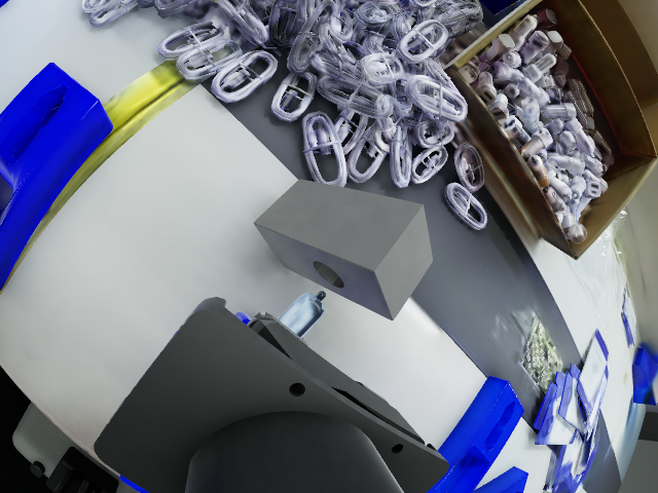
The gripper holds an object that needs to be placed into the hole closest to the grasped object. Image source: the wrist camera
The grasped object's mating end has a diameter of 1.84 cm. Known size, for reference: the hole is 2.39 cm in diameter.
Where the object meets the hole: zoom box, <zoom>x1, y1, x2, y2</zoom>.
<zoom>280, 250, 400, 370</zoom>
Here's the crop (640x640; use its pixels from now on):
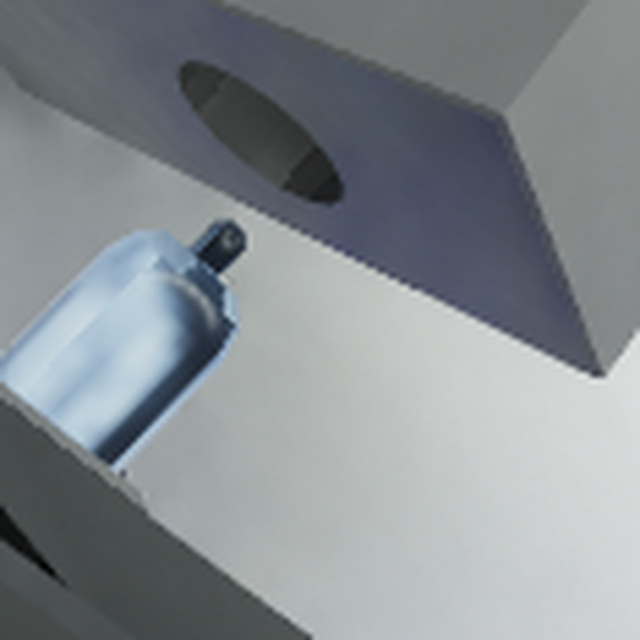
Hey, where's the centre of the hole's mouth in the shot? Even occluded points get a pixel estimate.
(259, 135)
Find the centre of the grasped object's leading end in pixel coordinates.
(239, 226)
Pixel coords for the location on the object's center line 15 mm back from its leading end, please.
(147, 322)
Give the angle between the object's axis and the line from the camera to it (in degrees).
88
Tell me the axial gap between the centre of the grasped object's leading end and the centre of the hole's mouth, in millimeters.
10.3
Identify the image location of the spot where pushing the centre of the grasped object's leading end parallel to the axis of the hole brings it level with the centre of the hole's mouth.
(294, 159)
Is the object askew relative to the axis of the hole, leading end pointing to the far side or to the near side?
near side
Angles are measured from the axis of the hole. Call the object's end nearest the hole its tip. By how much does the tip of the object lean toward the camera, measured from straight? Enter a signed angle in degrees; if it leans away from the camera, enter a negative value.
13°
